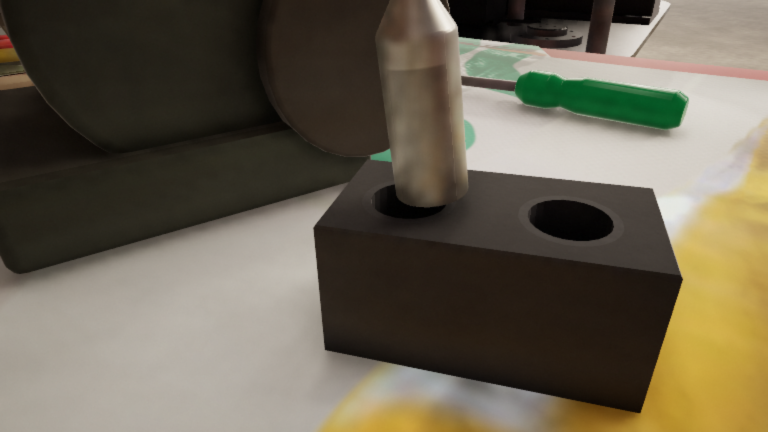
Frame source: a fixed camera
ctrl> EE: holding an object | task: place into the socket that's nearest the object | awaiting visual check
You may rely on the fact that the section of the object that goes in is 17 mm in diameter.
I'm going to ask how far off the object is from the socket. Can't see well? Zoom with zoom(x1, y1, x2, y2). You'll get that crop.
zoom(340, 0, 590, 250)
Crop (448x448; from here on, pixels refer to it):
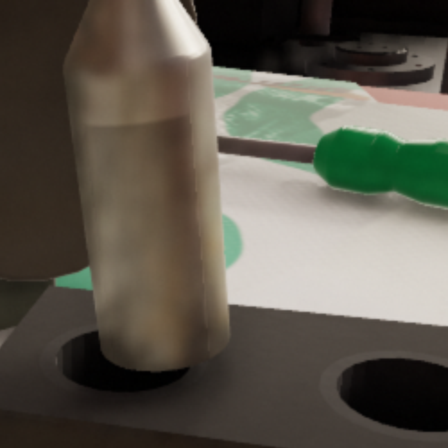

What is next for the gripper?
Swing the object's rear end 7° to the right, pivoting on its leading end. Move the object 5.4 mm to the left and 1.2 mm away from the viewer. Then push it straight in.

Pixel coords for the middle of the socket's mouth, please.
(123, 358)

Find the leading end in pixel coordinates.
(165, 343)

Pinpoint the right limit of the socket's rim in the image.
(193, 359)

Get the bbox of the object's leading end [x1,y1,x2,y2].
[101, 316, 230, 373]

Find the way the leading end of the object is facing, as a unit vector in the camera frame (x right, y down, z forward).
[0.13, 0.87, 0.47]

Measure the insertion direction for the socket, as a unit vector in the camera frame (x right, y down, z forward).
[0.02, 0.87, 0.49]

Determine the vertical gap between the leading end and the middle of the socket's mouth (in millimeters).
2.9 mm

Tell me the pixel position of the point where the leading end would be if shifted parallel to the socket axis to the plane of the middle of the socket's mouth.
(164, 362)
